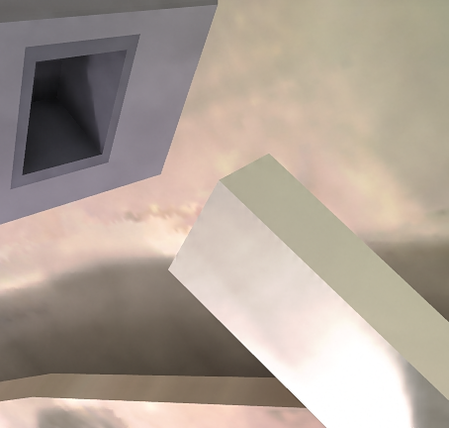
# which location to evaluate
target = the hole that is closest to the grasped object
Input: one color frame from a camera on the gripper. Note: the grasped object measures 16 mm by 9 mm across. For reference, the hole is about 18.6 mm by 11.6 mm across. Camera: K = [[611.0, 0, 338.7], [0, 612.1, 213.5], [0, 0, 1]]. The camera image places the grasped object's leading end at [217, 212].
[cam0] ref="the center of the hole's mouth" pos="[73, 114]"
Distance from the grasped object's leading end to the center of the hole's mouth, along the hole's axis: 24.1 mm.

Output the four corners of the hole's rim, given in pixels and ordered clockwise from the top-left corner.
[35, 61], [127, 49], [102, 154], [22, 175]
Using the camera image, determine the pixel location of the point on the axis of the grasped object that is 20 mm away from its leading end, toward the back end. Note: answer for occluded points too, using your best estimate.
[342, 333]
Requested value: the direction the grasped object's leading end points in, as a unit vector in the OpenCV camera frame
[-0.73, -0.68, 0.11]
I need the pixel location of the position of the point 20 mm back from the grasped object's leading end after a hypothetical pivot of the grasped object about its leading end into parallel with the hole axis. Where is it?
[329, 344]
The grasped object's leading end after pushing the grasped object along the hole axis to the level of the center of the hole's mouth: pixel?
[103, 78]
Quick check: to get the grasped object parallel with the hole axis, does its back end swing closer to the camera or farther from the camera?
Closer
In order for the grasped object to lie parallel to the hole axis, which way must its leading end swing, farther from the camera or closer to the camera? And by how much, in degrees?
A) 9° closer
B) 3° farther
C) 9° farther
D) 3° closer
C
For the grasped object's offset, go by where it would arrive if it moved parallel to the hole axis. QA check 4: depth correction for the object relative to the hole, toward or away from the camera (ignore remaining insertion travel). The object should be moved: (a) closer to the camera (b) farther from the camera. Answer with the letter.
b
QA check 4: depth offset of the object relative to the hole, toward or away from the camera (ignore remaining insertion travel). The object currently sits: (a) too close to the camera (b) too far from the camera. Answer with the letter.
a
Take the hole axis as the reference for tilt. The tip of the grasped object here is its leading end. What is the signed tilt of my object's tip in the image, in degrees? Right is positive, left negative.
-6°
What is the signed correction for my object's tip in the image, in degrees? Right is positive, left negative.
6°
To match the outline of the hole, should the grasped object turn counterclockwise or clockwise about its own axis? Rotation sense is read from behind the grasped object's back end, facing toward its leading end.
Counterclockwise
